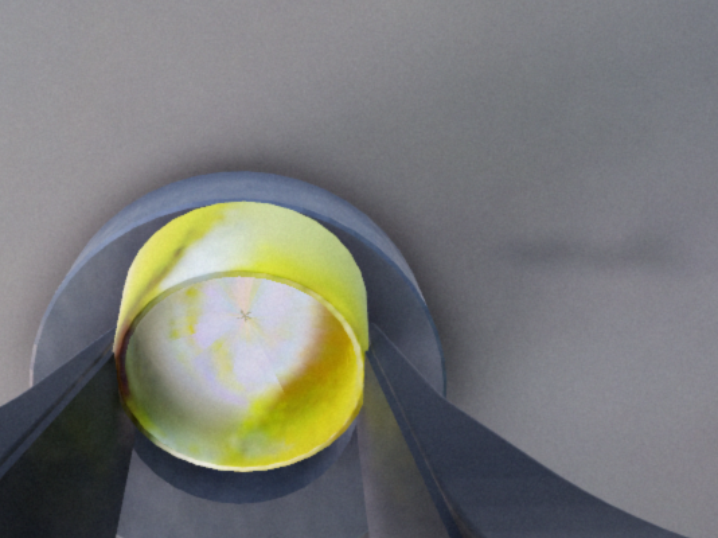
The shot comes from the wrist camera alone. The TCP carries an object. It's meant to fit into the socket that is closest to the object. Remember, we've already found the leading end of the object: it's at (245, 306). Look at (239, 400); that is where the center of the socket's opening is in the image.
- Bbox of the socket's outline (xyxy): [118, 288, 359, 502]
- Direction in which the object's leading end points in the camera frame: [-0.01, -0.49, 0.87]
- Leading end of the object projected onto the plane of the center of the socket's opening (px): (246, 294)
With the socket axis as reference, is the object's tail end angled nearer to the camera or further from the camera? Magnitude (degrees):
11° further
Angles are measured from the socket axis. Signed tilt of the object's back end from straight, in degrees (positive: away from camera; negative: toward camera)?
+11°
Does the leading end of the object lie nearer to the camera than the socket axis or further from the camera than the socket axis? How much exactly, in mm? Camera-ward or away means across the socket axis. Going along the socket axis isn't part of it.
19.8 mm nearer
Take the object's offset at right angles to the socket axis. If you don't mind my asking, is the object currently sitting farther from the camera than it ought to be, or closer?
closer
